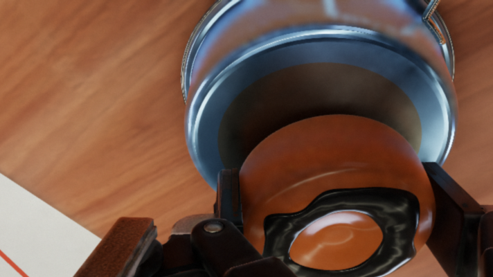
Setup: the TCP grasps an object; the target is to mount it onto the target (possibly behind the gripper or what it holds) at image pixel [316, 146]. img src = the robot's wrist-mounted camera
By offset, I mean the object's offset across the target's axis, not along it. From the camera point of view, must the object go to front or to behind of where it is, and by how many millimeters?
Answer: To front, 9.7 mm

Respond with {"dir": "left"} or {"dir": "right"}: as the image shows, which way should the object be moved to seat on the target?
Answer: {"dir": "left"}

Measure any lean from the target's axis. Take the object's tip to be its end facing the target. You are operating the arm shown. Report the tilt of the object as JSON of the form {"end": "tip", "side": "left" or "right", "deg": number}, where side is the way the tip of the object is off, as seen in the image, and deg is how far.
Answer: {"end": "tip", "side": "left", "deg": 6}

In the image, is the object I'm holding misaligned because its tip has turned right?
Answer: No

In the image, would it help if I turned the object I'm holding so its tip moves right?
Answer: Yes
